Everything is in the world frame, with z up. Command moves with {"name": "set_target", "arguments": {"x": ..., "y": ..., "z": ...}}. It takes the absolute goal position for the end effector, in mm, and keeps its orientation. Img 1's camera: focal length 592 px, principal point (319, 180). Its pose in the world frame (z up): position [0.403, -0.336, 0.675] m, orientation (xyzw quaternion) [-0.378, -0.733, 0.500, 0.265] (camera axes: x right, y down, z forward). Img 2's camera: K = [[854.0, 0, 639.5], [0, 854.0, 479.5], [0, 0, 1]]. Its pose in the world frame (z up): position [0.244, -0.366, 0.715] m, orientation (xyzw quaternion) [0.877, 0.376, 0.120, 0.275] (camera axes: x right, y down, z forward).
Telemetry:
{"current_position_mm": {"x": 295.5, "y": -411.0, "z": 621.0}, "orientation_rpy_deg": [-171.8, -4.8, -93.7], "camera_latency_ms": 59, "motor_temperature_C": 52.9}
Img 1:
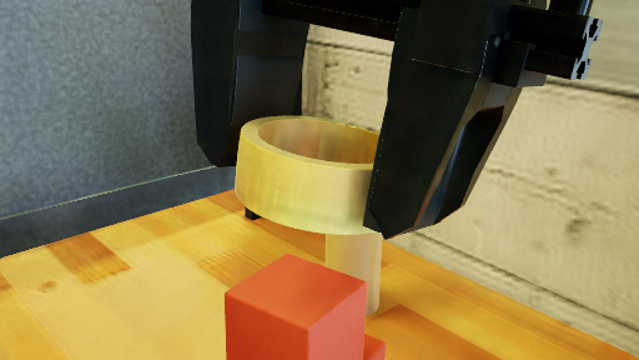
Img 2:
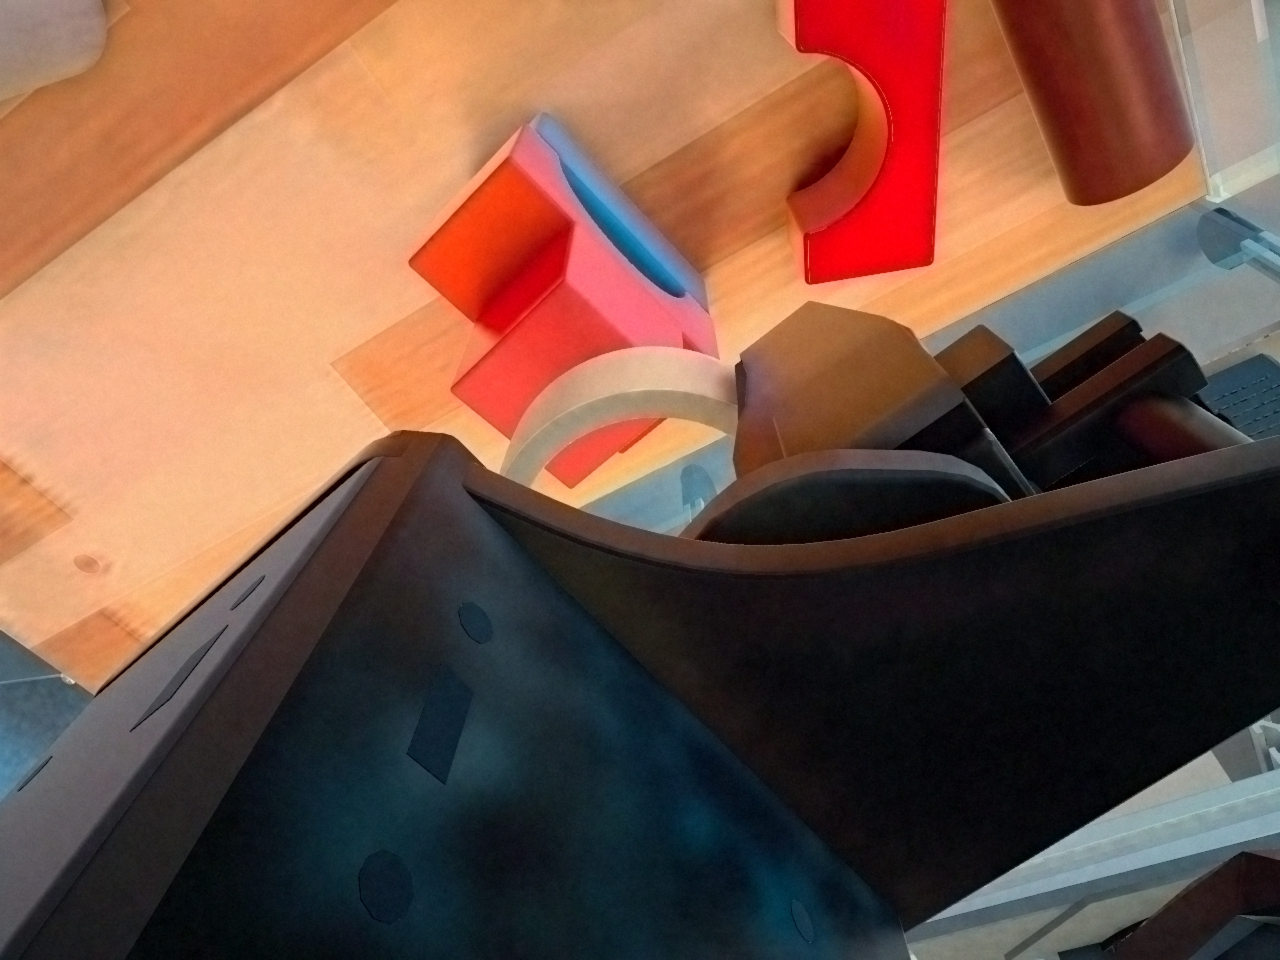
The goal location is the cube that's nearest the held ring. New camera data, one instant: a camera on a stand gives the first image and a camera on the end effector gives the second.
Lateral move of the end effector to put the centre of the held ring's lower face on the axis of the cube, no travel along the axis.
{"name": "set_target", "arguments": {"x": 288.3, "y": -423.5, "z": 621.0}}

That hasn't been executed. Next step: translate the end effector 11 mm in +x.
{"name": "set_target", "arguments": {"x": 306.5, "y": -411.0, "z": 621.0}}
